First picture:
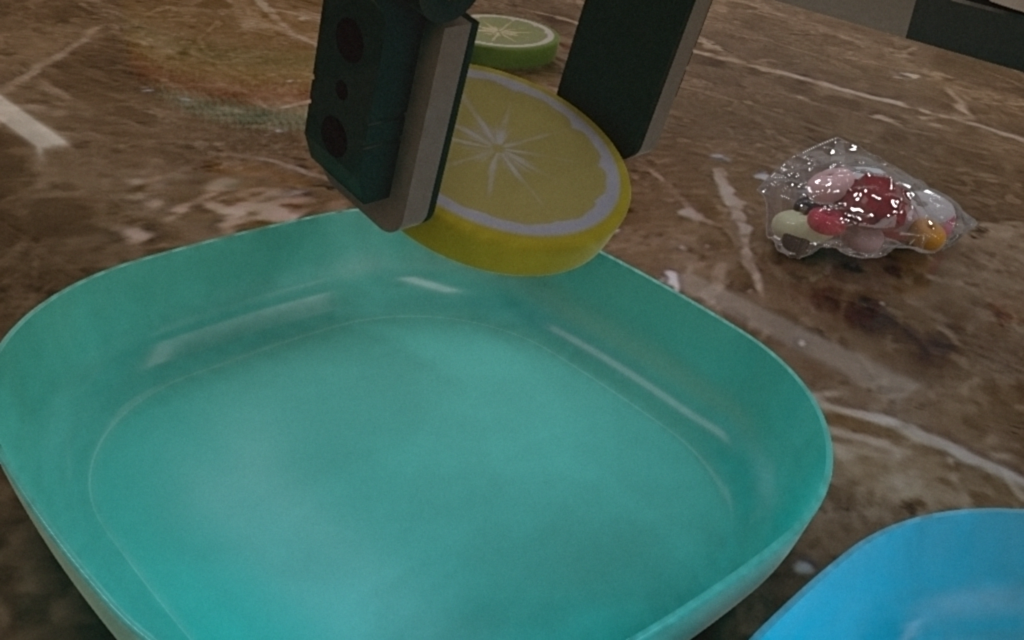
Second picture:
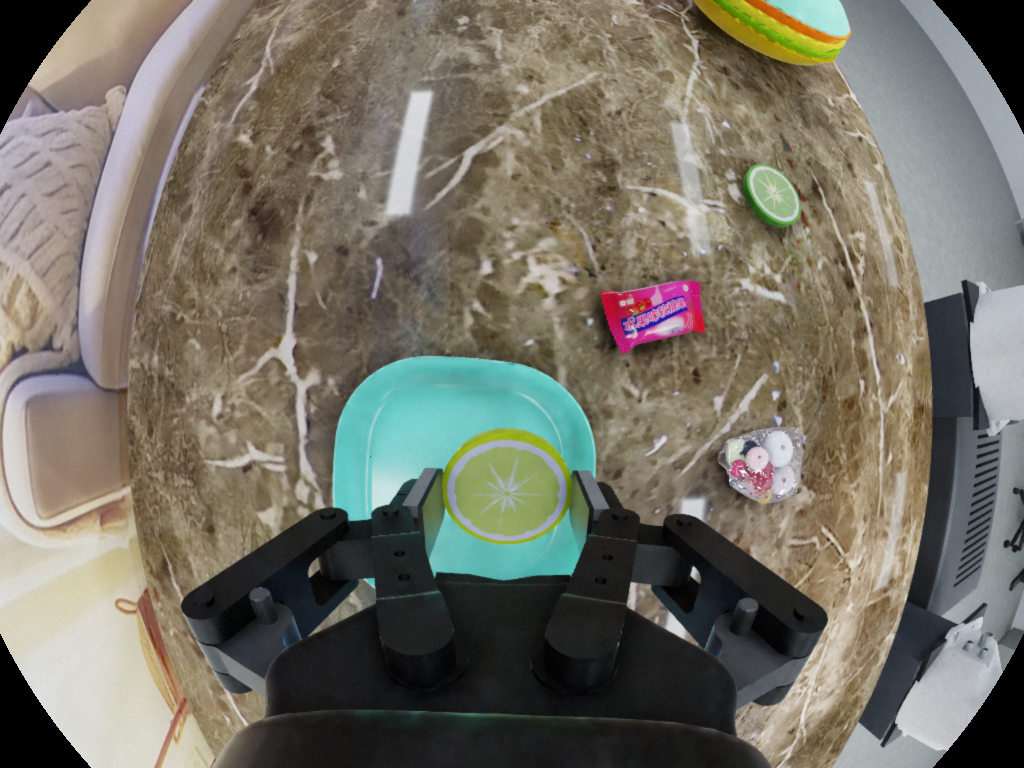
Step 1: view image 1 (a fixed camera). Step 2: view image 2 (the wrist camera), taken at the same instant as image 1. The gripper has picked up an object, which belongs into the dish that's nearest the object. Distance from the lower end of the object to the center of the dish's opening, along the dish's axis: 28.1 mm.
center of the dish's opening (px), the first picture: x=418, y=380
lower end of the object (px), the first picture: x=484, y=182
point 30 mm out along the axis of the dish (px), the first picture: x=427, y=227
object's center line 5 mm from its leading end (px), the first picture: x=493, y=161
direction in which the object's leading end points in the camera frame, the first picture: [-0.31, 0.68, 0.66]
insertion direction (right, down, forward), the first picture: [-0.10, 0.86, 0.50]
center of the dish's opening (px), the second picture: x=457, y=494
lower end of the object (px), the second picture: x=507, y=483
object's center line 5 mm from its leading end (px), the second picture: x=507, y=489
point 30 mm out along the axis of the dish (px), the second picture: x=448, y=510
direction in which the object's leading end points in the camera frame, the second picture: [0.01, -0.27, 0.96]
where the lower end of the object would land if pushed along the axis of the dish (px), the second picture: x=507, y=472
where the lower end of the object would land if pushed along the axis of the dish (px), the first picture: x=473, y=313
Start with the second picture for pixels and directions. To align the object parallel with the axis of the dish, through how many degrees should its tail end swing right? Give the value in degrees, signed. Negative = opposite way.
1
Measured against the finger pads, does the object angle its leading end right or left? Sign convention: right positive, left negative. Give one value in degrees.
0
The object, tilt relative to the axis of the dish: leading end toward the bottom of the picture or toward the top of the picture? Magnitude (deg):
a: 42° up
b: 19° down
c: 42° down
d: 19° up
d
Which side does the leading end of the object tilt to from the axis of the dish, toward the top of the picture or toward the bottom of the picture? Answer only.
up
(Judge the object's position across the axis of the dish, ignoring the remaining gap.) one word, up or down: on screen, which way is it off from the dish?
up
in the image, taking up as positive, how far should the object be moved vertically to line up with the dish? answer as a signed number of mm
-11 mm
